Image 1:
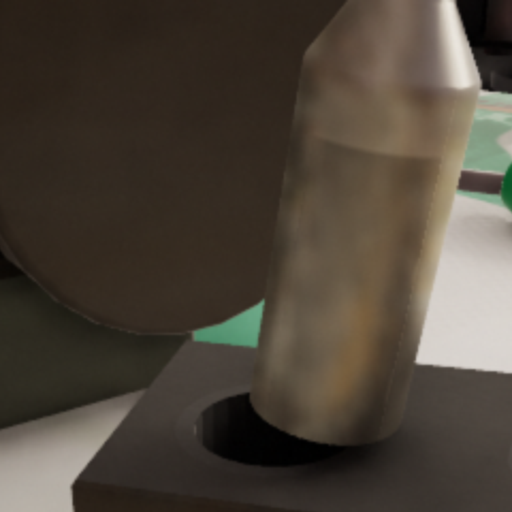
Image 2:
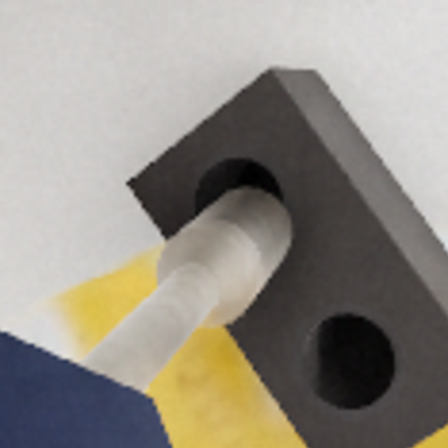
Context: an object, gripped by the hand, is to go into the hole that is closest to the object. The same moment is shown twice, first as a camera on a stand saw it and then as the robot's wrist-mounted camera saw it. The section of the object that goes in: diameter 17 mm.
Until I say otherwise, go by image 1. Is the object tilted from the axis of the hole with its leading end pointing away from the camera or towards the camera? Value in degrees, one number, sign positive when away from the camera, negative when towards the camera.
1
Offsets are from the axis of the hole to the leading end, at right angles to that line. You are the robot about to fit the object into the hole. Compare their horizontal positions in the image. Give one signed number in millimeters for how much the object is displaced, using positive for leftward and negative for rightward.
-5.4 mm
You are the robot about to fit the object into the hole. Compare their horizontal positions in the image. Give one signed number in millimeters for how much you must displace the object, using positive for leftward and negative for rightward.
+5.4 mm
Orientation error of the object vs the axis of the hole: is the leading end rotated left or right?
left
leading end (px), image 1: (324, 409)
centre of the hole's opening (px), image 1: (275, 426)
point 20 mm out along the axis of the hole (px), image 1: (276, 254)
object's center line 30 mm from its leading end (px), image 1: (379, 134)
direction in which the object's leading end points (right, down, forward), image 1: [-0.13, 0.85, 0.51]
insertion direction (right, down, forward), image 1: [0.02, 0.87, 0.49]
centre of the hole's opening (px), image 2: (238, 204)
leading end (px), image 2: (249, 229)
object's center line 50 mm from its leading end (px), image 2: (180, 303)
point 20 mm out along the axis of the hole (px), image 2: (202, 214)
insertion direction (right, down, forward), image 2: [0.31, -0.05, 0.95]
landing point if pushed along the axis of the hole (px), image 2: (254, 228)
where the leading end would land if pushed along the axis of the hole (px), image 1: (323, 432)
